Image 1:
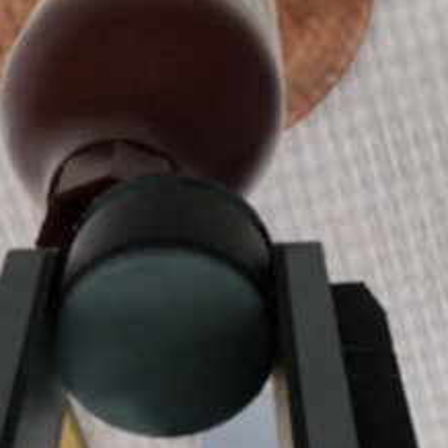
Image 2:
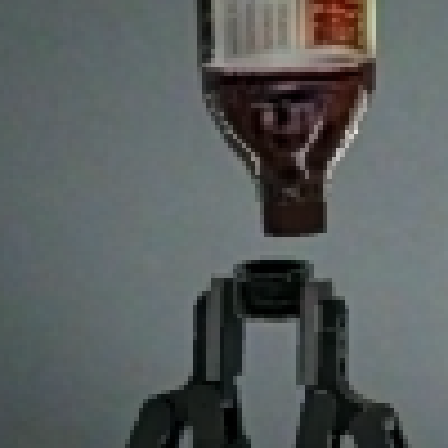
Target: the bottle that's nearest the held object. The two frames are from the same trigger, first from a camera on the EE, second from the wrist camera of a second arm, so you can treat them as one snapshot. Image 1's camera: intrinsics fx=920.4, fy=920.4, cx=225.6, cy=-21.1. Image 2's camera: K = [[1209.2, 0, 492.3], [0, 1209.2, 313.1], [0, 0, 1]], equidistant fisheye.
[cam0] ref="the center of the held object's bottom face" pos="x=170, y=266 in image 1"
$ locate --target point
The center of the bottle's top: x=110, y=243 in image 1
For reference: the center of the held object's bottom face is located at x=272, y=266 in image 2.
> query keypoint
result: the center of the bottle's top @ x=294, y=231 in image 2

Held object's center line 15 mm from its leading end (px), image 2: x=273, y=306
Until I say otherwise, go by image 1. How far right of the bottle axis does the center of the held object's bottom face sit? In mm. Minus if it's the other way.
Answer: 9.6
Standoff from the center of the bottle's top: 14.3 mm
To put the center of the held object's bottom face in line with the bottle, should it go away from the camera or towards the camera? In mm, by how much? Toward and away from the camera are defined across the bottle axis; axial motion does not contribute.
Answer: Away, 6.7 mm
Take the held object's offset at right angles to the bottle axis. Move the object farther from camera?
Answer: Yes
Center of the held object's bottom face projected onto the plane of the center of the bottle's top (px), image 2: x=270, y=228
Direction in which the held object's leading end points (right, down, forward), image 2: [0.00, -0.97, -0.25]
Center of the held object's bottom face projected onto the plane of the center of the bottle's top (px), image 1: x=176, y=216
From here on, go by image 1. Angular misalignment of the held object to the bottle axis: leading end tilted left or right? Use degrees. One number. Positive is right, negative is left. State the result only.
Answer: -1
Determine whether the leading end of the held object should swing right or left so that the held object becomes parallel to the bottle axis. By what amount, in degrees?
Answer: Right, 1°
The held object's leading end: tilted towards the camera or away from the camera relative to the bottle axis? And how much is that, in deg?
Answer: Towards, 1°
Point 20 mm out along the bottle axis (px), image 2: x=297, y=285
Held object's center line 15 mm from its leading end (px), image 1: x=164, y=333
